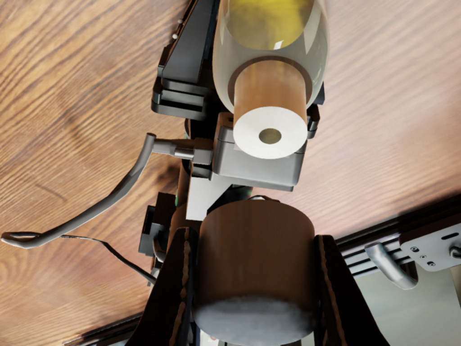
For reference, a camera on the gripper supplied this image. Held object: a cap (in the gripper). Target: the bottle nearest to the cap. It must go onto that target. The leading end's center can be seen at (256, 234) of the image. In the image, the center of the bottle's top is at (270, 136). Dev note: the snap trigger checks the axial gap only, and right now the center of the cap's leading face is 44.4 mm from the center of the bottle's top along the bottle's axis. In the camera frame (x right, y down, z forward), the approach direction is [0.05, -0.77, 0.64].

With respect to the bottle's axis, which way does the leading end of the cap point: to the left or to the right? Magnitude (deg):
0°
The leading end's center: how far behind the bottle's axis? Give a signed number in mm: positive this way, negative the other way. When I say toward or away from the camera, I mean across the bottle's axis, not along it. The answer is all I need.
-6.0
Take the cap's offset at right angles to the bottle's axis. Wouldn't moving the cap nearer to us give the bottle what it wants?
No
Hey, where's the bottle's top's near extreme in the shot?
(270, 108)
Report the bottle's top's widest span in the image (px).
74
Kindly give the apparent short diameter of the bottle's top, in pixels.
52
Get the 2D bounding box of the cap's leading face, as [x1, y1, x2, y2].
[200, 199, 314, 263]
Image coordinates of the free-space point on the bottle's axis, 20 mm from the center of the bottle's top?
(270, 180)
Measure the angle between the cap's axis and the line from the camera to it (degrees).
56
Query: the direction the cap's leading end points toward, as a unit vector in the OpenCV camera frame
[0.05, -0.75, 0.66]
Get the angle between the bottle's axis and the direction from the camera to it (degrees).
46
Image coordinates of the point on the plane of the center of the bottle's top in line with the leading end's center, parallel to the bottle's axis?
(258, 123)
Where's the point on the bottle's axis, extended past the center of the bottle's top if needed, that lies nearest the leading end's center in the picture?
(270, 245)
